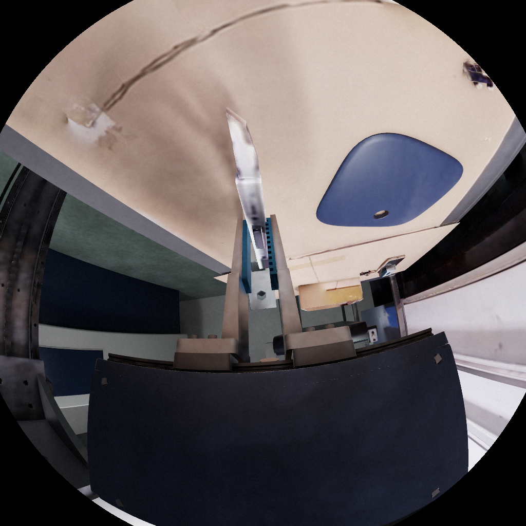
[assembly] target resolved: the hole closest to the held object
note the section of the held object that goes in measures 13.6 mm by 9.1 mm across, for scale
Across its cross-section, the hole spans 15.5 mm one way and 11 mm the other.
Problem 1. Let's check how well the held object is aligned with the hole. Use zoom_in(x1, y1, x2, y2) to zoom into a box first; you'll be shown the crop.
zoom_in(210, 210, 310, 310)
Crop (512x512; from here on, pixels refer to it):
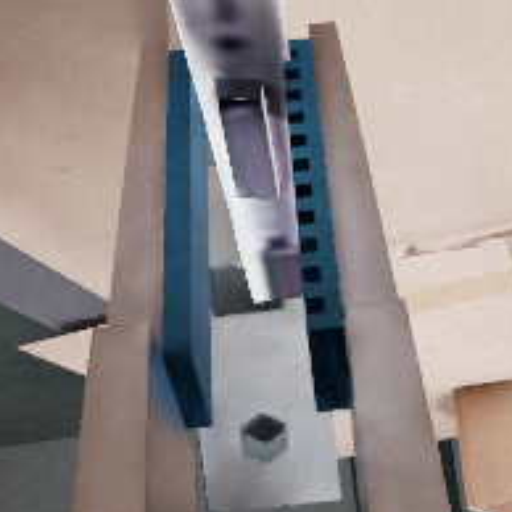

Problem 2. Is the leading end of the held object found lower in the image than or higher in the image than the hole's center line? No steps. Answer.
higher

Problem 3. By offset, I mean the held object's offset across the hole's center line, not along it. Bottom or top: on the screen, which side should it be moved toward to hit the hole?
bottom
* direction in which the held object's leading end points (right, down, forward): [0.07, 0.37, 0.93]
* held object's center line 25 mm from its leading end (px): [276, 231]
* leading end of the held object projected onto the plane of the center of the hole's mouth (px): [284, 281]

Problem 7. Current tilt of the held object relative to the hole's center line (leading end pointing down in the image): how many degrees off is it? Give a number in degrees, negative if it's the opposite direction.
20.1

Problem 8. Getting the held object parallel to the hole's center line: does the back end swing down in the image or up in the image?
down
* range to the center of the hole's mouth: 21.6 cm
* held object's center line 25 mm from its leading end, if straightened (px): [288, 278]

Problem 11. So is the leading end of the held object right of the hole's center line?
yes
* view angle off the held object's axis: 21.5°
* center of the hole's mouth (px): [246, 287]

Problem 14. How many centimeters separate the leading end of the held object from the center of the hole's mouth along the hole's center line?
Can't tell exactly from nearly end-on: about 0.00 to 1.90 cm. A side view would settle it.

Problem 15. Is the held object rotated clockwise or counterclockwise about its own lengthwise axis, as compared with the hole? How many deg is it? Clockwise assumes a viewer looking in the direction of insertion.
1.2° clockwise
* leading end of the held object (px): [284, 281]
